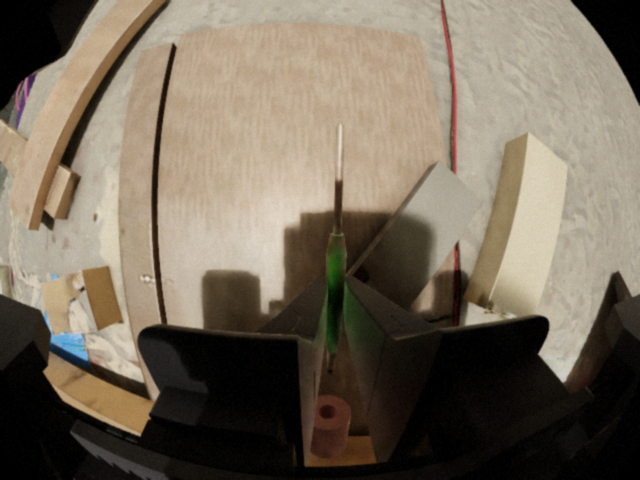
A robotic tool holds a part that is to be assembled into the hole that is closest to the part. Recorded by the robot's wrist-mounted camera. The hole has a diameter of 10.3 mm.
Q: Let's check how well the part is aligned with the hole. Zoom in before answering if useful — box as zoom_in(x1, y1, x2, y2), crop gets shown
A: zoom_in(270, 300, 410, 440)
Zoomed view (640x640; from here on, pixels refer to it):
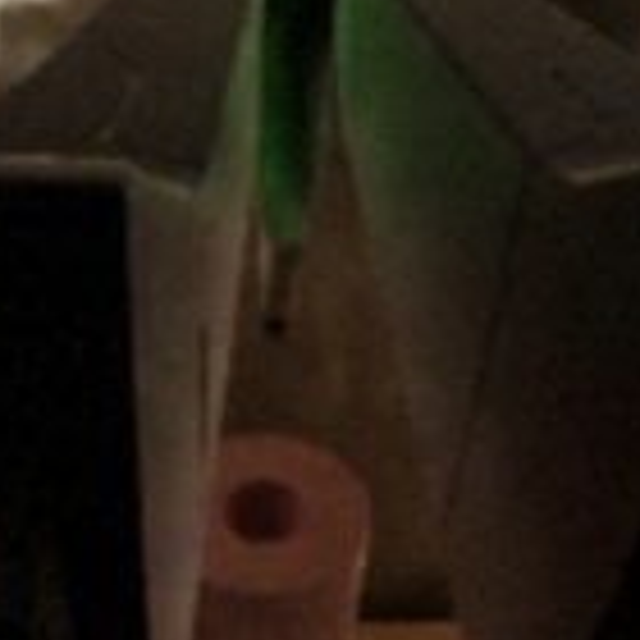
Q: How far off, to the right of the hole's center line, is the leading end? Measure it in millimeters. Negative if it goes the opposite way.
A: 0.4
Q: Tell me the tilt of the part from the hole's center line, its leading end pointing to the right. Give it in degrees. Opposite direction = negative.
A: -1
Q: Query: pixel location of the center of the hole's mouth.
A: (264, 511)
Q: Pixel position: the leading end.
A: (276, 330)
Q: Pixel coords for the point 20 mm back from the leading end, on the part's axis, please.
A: (284, 190)
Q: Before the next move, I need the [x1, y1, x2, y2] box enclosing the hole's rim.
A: [222, 480, 305, 543]
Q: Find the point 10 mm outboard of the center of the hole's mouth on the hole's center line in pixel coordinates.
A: (266, 465)
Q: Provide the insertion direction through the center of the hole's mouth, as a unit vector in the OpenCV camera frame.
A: [-0.01, 0.95, 0.30]
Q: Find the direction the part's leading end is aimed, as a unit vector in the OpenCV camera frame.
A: [-0.02, 0.96, 0.27]
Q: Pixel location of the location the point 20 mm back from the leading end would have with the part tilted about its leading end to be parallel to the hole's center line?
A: (282, 194)
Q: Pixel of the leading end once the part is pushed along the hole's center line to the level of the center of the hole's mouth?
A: (268, 496)
